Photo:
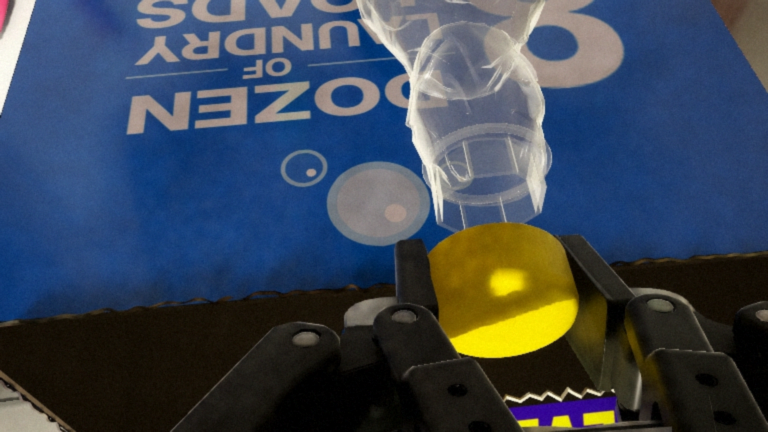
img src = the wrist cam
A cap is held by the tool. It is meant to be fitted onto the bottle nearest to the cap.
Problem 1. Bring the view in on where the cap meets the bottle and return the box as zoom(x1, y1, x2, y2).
zoom(340, 90, 620, 370)
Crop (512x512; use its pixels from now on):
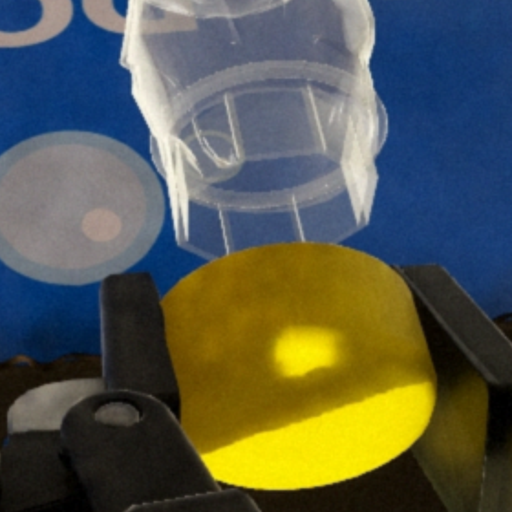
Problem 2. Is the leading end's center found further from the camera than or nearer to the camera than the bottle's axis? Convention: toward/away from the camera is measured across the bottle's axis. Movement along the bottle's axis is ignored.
Nearer
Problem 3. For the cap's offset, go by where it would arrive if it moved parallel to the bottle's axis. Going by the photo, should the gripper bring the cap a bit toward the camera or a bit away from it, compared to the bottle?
A bit away from the camera, 3.8 mm.
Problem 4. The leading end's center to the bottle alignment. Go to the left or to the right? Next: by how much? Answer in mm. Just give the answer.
Right, 2.7 mm
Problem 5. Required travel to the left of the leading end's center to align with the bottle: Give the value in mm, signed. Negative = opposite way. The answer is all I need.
-2.7
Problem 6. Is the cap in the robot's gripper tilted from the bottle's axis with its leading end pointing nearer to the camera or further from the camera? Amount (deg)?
Further, 7°
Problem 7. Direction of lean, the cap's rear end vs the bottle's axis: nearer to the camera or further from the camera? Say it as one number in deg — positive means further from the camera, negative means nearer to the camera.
-7
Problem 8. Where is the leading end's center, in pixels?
(279, 326)
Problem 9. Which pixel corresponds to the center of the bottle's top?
(275, 213)
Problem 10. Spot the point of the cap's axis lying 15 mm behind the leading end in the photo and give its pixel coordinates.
(299, 421)
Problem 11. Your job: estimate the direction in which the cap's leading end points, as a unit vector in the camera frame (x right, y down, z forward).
[-0.06, -0.74, 0.67]
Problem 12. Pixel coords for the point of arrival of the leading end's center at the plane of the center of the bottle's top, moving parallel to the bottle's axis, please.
(253, 202)
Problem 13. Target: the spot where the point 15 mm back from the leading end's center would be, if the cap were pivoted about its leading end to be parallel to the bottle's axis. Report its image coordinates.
(301, 428)
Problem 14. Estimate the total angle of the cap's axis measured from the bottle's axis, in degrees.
7°
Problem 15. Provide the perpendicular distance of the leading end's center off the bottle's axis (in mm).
4.6 mm
